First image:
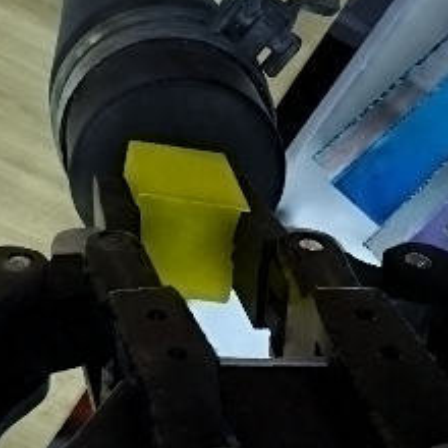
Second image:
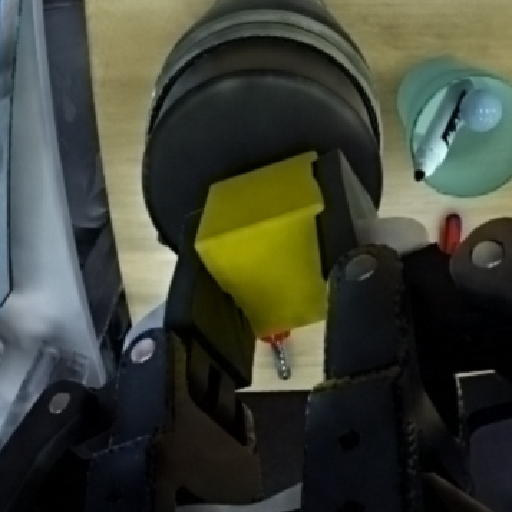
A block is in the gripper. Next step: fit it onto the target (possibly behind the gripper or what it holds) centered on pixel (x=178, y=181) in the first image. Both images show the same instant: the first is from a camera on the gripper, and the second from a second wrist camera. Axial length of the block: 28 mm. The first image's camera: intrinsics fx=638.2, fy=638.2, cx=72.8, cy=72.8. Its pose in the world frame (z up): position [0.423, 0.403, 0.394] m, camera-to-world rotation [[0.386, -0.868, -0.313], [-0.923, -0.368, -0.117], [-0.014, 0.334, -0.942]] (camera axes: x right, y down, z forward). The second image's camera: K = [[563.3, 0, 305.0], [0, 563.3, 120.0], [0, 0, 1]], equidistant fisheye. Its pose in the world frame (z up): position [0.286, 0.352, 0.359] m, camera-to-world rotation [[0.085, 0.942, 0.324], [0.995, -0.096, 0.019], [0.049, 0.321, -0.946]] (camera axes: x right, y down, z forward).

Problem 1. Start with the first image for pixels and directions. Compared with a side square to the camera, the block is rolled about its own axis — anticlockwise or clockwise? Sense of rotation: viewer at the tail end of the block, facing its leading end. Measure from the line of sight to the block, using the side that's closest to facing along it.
clockwise
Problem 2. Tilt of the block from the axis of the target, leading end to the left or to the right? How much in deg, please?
0°
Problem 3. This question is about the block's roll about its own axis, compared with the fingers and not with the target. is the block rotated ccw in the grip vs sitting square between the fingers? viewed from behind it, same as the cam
no
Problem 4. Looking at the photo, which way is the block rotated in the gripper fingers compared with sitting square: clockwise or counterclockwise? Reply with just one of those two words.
clockwise
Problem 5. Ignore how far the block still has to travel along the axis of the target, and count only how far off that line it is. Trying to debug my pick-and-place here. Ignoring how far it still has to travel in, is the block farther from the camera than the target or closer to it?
Closer
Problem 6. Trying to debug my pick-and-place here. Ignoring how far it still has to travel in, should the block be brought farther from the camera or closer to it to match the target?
Farther
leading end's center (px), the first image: [168, 188]
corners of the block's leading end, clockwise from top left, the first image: [128, 138], [225, 150], [206, 236], [114, 225]
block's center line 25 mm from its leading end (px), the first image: [181, 242]
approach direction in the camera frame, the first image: [0.01, -0.33, 0.94]
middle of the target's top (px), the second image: [261, 192]
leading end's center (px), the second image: [282, 213]
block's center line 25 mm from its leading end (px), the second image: [283, 270]
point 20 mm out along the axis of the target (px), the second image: [259, 231]
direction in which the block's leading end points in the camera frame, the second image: [-0.05, -0.32, 0.95]
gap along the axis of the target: 9.9 mm
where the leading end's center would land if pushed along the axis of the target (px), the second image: [281, 195]
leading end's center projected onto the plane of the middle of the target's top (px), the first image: [164, 171]
